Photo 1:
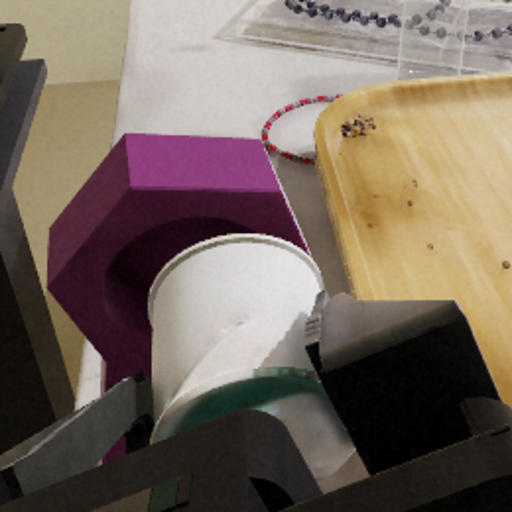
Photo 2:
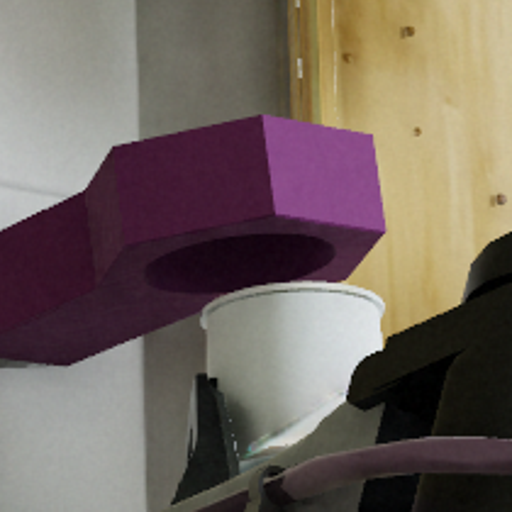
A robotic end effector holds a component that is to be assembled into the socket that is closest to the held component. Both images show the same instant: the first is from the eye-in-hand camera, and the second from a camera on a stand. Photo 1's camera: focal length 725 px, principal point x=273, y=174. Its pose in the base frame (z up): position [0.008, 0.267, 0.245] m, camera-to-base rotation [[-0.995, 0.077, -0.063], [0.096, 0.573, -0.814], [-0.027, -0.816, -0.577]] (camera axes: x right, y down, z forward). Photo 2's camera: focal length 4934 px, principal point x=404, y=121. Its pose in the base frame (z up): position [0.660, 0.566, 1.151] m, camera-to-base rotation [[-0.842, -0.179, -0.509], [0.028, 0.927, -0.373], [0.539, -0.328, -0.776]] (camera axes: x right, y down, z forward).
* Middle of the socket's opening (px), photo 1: x=192, y=287
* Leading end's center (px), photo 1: x=236, y=299
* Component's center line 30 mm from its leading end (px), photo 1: x=250, y=388
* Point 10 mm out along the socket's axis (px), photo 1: x=196, y=311
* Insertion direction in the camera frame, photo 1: [-0.22, -0.56, 0.80]
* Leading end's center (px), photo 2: x=292, y=309
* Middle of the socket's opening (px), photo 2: x=238, y=264
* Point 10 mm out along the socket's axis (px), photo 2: x=243, y=299
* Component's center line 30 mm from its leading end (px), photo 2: x=298, y=418
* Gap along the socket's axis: 14.0 mm
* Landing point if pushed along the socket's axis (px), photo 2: x=285, y=259
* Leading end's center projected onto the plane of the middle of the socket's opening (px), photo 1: x=228, y=266

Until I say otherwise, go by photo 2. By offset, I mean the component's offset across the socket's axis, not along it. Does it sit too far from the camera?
Yes.

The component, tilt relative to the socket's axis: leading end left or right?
Right

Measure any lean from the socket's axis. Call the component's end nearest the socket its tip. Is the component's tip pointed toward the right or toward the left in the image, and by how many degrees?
Toward the right, 4°

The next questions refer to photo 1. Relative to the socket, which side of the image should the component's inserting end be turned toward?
Left

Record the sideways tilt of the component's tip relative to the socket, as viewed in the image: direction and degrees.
Right, 4°
